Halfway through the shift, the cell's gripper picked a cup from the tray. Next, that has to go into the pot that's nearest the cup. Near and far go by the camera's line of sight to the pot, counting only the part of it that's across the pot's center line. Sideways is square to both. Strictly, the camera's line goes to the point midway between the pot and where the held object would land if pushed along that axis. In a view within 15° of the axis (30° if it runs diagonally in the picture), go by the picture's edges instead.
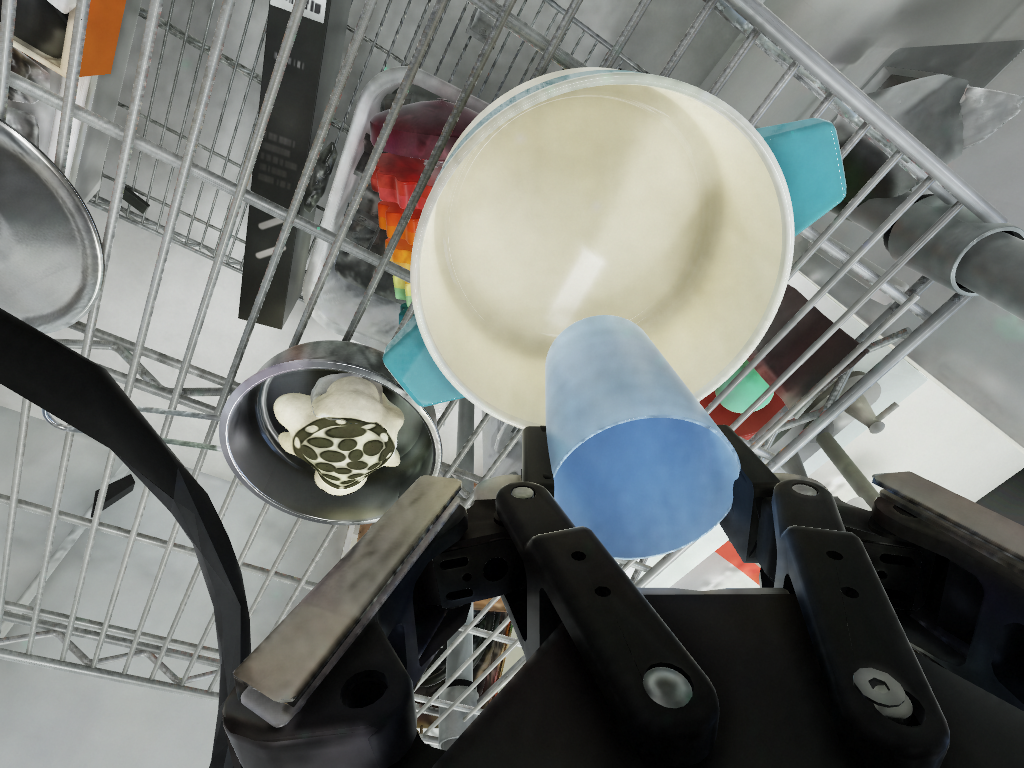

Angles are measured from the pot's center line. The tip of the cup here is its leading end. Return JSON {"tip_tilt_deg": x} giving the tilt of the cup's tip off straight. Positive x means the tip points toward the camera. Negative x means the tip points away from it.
{"tip_tilt_deg": -2}
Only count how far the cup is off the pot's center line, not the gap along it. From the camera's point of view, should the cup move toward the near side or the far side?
Toward the near side.
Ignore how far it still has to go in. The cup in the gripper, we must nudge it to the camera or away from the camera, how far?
To the camera, 24.9 mm.
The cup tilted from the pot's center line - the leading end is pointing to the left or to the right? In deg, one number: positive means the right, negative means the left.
0
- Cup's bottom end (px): (598, 362)
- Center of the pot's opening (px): (602, 291)
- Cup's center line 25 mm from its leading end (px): (612, 402)
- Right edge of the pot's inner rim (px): (787, 215)
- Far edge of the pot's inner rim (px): (650, 421)
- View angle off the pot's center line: 28°
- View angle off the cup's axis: 32°
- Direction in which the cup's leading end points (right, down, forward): [-0.04, -0.54, 0.84]
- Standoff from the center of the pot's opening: 1.1 mm
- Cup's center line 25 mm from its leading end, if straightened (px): (613, 404)
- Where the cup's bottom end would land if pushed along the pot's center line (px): (597, 360)
